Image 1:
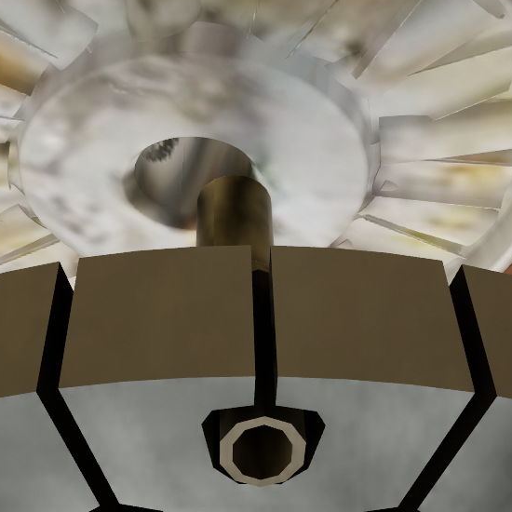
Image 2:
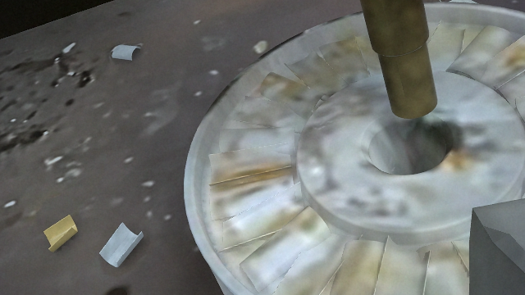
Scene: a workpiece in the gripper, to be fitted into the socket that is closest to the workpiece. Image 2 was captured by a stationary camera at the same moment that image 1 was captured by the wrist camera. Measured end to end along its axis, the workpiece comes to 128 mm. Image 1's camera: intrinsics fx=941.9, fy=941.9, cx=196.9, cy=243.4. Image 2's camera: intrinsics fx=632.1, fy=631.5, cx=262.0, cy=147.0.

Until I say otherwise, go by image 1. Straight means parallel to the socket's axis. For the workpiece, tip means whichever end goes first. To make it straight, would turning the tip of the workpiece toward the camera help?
Yes
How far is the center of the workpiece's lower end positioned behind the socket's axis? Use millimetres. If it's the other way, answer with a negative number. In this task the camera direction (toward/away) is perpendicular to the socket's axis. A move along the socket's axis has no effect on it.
-3.2
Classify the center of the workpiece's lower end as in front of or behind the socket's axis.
In front
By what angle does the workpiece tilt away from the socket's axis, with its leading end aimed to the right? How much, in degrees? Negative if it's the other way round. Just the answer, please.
-1
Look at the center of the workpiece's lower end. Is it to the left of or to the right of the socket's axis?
Right
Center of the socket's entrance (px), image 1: [193, 186]
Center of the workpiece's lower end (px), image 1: [234, 203]
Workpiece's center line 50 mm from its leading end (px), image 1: [237, 437]
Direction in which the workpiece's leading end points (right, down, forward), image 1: [0.02, -0.68, 0.73]
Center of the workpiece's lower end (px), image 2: [414, 105]
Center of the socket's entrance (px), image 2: [405, 140]
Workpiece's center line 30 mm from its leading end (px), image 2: [394, 13]
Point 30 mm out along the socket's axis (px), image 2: [397, 59]
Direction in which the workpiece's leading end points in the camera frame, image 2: [0.31, 0.76, 0.57]
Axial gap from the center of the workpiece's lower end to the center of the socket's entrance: 6.5 mm
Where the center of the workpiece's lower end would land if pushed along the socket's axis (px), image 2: [415, 121]
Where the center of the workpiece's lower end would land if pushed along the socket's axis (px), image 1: [234, 175]
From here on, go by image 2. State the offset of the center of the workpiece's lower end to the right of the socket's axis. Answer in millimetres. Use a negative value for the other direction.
3.3
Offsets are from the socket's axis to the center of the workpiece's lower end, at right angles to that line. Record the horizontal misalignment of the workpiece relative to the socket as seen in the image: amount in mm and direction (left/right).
3.3 mm right
